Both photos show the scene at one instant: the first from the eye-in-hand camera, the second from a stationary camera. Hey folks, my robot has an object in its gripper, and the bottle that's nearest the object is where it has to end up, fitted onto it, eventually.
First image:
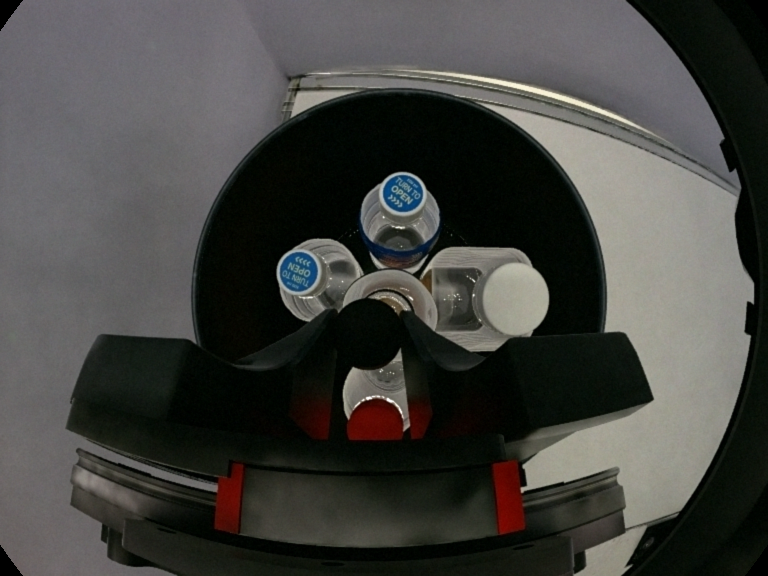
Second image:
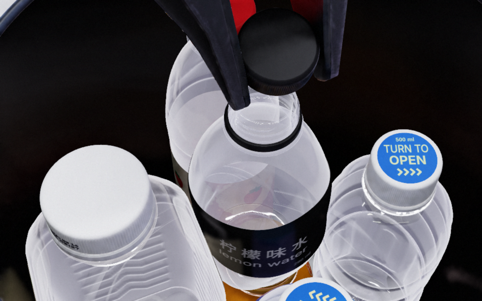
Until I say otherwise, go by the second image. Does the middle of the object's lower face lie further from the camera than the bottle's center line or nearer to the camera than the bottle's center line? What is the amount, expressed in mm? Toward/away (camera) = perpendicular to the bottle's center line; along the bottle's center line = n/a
Further, 9.0 mm
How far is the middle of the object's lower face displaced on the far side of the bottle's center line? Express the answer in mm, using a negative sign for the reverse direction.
+9.0
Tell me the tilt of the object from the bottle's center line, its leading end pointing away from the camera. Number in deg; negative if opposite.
+19
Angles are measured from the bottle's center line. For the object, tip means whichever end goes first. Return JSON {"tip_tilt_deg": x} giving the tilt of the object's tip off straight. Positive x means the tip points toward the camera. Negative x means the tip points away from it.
{"tip_tilt_deg": -19}
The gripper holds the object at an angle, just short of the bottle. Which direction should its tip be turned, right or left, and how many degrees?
Right, 5 degrees
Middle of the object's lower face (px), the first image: (368,337)
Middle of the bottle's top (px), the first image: (384,319)
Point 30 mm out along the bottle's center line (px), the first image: (379,324)
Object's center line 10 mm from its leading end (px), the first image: (367,331)
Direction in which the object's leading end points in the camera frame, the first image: [-0.02, 0.36, 0.93]
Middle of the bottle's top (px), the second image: (264,98)
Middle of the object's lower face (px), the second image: (274,57)
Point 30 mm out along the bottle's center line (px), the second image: (268,44)
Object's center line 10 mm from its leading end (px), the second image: (278,46)
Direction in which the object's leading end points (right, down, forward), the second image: [-0.06, 0.24, 0.97]
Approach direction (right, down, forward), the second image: [-0.01, 0.55, 0.84]
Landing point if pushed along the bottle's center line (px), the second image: (272,80)
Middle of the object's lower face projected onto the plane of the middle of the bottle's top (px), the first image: (371,333)
